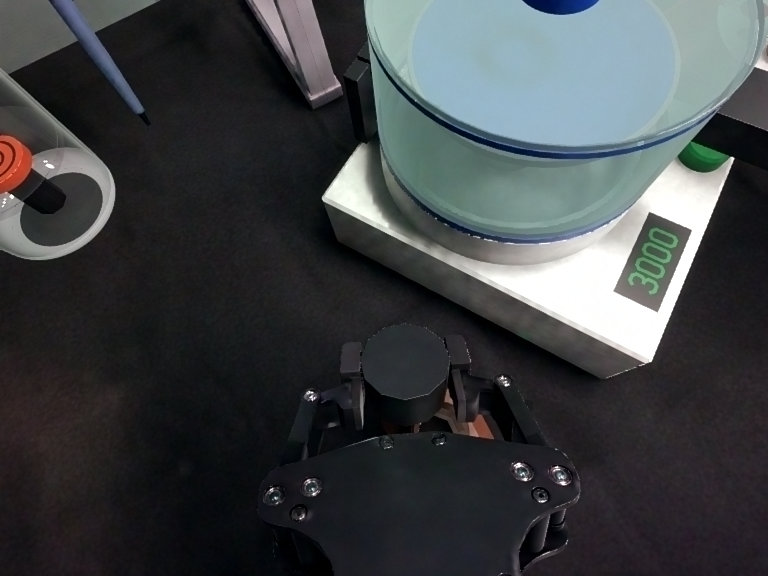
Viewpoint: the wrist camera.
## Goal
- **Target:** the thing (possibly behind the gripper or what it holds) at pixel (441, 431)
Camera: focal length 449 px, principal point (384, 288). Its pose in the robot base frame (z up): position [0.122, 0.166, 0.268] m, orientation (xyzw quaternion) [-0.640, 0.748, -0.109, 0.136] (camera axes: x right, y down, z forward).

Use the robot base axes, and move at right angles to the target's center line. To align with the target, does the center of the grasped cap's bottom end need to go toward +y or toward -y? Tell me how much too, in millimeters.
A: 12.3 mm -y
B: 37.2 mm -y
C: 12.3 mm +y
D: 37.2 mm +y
A

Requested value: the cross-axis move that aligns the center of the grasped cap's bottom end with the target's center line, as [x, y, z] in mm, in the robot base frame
[-19.1, -12.3, 0.0]

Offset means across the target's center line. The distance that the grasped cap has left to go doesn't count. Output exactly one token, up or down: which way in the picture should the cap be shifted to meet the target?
down

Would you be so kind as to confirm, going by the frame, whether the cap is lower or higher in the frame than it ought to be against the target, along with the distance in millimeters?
Higher, 17.1 mm

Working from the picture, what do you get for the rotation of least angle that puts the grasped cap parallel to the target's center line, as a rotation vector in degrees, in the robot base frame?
[-4, -22, 0]

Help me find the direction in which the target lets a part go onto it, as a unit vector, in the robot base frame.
[0.00, 0.00, -1.00]

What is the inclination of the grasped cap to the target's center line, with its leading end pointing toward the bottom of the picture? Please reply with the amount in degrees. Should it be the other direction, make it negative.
+23

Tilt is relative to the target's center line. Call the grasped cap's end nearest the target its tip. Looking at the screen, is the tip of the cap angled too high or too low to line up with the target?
Too low

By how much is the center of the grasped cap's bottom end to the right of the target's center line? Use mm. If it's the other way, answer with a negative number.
-14.9

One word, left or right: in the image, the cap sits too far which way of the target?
left
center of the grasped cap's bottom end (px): (405, 387)

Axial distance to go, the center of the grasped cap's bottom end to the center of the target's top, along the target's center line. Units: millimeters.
Can't tell exactly when looking along the axis: roughly 5 to 26 mm. A side view would settle it.
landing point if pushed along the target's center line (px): (406, 391)
